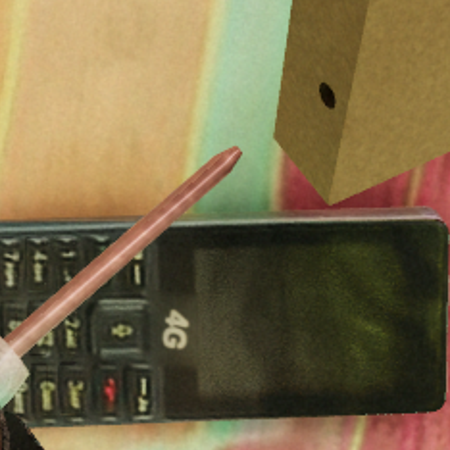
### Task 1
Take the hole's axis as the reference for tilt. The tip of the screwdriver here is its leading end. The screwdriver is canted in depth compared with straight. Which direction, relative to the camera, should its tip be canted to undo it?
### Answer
Toward the camera
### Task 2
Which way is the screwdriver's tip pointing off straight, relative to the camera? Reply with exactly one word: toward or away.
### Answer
away
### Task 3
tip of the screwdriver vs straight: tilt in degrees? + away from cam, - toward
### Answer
+2°
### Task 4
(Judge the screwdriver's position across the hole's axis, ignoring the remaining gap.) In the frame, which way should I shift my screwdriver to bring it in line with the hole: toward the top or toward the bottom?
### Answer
top
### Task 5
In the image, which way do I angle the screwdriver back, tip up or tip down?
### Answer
Tip down
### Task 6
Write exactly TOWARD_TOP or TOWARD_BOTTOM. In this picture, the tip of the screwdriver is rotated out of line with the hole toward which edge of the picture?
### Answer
TOWARD_TOP
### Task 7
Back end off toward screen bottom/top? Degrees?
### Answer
Toward screen bottom, 17°
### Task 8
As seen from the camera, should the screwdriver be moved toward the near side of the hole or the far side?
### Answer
far
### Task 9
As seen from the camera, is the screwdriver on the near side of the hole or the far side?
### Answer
near
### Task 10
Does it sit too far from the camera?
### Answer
No.
